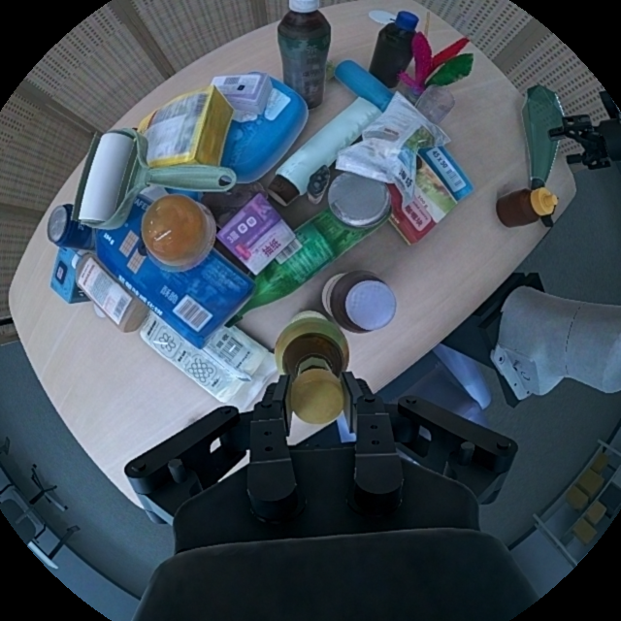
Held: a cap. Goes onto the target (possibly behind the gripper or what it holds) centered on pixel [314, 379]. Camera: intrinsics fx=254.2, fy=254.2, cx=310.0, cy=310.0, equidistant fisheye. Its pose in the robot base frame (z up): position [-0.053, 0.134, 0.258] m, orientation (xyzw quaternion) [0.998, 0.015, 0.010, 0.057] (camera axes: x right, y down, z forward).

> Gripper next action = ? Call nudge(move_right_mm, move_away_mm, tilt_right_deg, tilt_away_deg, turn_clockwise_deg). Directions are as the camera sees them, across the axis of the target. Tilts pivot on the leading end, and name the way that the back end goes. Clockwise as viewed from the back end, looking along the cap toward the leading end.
nudge(-0.3, 1.9, 0, -3, 0)

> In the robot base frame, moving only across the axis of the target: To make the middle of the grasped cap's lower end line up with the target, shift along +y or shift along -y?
-y

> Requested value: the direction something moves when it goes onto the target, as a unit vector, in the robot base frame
[0.00, 0.00, -1.00]

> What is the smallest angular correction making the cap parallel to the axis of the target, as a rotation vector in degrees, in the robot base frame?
[-3, 0, 0]

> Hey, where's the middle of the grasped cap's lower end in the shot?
(316, 390)

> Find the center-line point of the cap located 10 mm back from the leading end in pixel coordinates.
(317, 398)

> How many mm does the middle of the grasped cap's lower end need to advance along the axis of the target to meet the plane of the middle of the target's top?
23.5 mm

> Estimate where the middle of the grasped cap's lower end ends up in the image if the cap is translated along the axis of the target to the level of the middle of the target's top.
(315, 377)

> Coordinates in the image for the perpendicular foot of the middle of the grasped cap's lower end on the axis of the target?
(316, 393)
